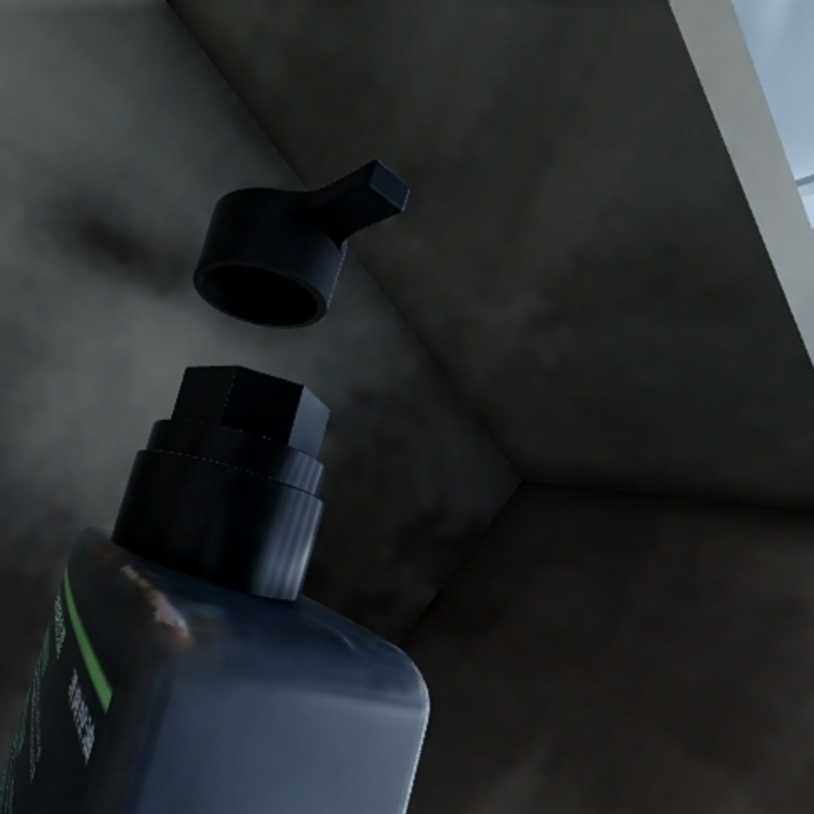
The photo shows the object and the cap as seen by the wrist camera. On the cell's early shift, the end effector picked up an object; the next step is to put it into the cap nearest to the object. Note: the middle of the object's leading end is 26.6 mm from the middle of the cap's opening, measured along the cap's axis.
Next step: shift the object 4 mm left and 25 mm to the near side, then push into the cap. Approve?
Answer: No. That move goes the wrong way. Swing the object's tail end 5° to the far side, pivoting on its leading end. Move the object 4 mm left and 25 mm to the far side. Then push it straight in.

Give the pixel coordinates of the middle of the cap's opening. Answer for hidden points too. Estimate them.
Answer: [257, 299]

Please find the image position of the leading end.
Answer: [251, 396]

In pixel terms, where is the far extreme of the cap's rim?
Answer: [252, 321]

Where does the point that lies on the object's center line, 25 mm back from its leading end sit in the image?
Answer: [209, 542]

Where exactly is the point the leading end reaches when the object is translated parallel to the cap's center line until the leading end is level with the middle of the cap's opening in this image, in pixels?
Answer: [300, 240]
